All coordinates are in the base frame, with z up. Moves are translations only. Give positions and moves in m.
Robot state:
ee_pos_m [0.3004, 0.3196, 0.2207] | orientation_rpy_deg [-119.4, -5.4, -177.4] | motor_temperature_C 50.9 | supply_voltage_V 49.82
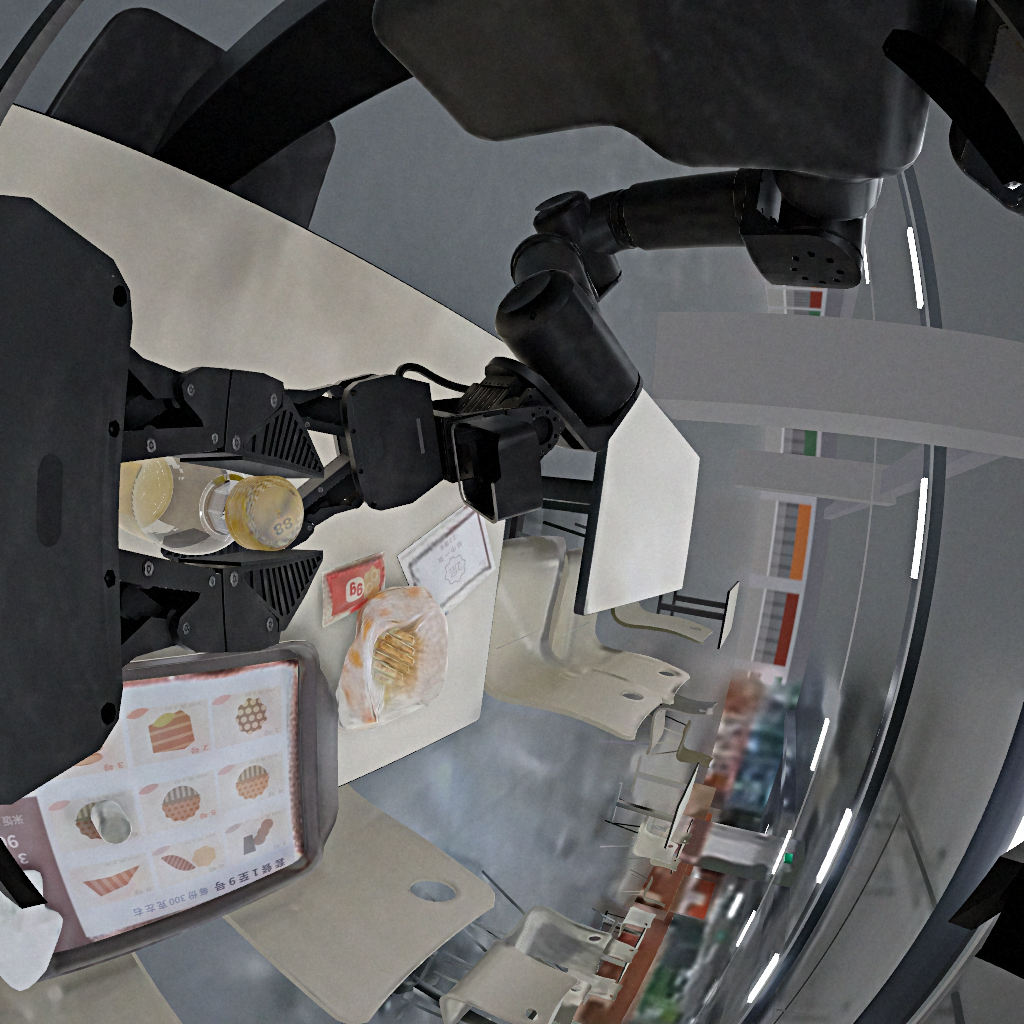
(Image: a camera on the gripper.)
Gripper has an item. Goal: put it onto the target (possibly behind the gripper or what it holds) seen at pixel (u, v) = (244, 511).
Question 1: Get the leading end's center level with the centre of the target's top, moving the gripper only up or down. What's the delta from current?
[0.0000, 0.0000, -0.0136]
